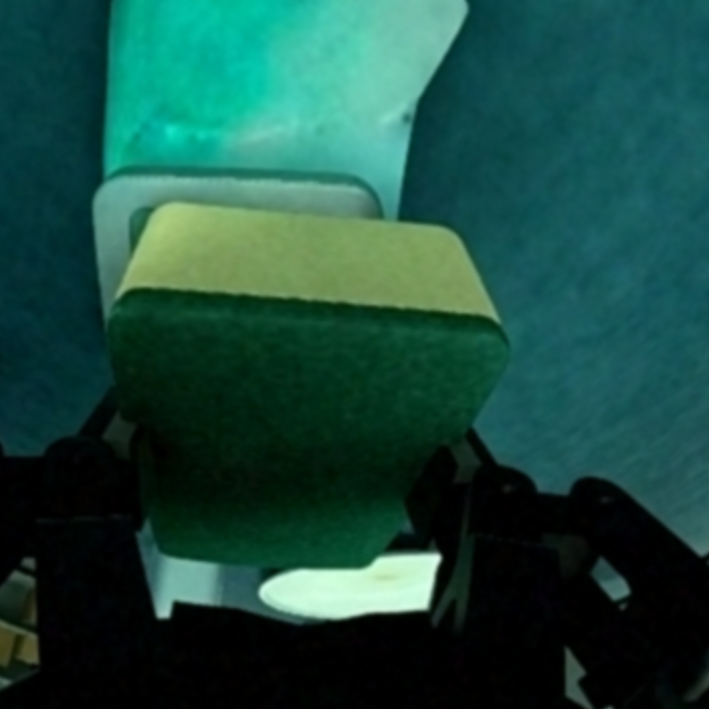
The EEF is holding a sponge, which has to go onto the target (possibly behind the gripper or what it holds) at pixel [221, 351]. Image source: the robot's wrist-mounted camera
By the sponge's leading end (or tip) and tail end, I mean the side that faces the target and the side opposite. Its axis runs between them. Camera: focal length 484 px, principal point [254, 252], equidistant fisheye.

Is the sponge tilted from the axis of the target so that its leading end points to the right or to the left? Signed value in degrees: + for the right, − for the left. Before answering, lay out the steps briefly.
Leading end at [285, 388]
30 mm back along its center line: [282, 490]
If it were straight, that would be at [280, 490]
The difference has a component of 1.5 px to the right
At about 4.54 px/mm, that's 1.5 / 4.54 = 0.3 mm
Its tail end leans asin(0.3 / 30) = 1° that way, so its leading end points to the left
So: -1

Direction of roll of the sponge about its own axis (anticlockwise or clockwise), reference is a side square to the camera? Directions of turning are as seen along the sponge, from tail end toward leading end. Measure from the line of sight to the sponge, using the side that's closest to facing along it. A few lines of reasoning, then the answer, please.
Across its leading end, its midline runs from [161, 376] to [406, 395]
Square to the camera, that would run from [162, 383] to [409, 388]
So it's rolled about 5° clockwise
So: clockwise

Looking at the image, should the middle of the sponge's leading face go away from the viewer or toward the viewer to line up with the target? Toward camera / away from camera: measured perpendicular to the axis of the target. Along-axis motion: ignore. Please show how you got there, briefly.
Leading end at [285, 388], target at [221, 351]
Gap along the axis ≈ 9.5 mm
Pushed straight on, it lands at [286, 362]
Its miss has a component of 3.9 px away from the viewer
Scale that way ≈ 2.5 px/mm
Offset = 3.9 / 2.5 = 1.6 mm
So: toward

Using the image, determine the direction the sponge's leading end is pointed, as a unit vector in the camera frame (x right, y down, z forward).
[0.07, -0.56, 0.83]
